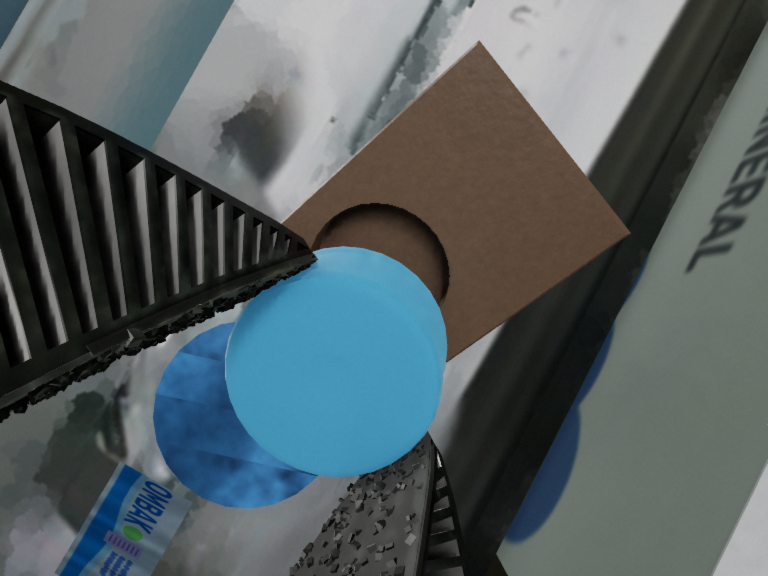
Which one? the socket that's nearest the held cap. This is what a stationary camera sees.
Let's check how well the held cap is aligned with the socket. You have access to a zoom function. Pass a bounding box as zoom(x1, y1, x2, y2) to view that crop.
zoom(250, 80, 650, 480)
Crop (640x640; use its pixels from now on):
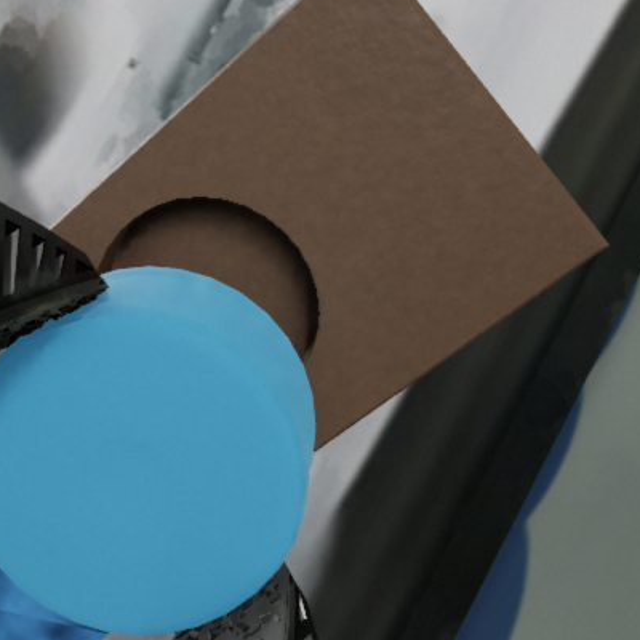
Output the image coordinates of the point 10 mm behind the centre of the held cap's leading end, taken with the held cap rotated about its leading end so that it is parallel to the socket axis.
[132, 462]
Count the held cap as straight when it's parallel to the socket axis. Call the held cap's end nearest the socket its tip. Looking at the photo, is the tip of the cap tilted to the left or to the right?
To the left.
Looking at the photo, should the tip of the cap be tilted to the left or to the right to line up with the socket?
To the right.
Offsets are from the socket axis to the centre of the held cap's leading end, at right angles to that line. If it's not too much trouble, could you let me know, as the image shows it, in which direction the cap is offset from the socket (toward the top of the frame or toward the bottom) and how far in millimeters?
Toward the top of the frame, 3.3 mm
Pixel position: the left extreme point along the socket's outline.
[93, 305]
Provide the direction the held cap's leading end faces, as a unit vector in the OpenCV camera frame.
[0.11, -0.26, 0.96]
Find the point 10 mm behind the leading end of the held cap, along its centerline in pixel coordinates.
[139, 458]
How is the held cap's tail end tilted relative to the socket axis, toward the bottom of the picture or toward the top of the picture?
Up
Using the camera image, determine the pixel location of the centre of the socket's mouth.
[203, 311]
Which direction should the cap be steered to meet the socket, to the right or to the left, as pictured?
It should be steered to the left.
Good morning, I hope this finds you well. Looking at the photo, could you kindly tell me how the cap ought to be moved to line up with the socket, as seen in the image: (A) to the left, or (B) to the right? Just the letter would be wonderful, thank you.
A
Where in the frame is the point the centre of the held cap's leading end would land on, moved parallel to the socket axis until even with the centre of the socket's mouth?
[233, 293]
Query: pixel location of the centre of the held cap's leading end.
[156, 421]
